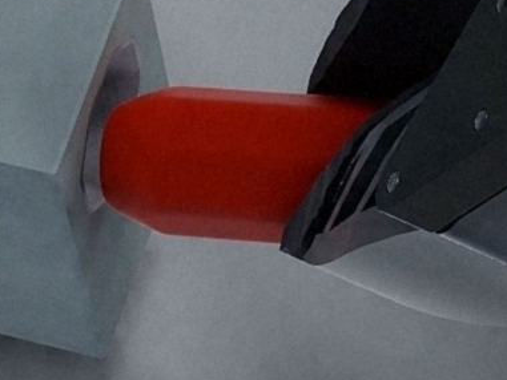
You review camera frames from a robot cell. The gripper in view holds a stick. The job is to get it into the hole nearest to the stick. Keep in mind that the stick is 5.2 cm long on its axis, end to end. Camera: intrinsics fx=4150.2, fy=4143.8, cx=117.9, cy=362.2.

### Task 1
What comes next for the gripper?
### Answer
Tilt the stick's back end 9° toward the bottom of the picture and 2° away from the viewer, pivoting on its leading end. Move the stick 3.9 mm toward the top of the picture and 2.3 mm away from the viewer. Then push it straight in.
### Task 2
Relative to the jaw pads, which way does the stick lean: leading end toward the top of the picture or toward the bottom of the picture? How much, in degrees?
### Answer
0°
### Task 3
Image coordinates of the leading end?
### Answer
(113, 156)
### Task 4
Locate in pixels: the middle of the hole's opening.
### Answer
(111, 124)
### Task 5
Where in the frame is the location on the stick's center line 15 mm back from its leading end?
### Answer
(226, 164)
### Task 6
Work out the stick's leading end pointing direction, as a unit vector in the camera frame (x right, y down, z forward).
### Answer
[-0.96, -0.08, 0.28]
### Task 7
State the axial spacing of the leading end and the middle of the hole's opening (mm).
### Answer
1.7
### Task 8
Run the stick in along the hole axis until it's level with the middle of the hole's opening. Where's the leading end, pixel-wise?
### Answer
(100, 153)
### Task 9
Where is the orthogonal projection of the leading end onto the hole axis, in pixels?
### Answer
(124, 127)
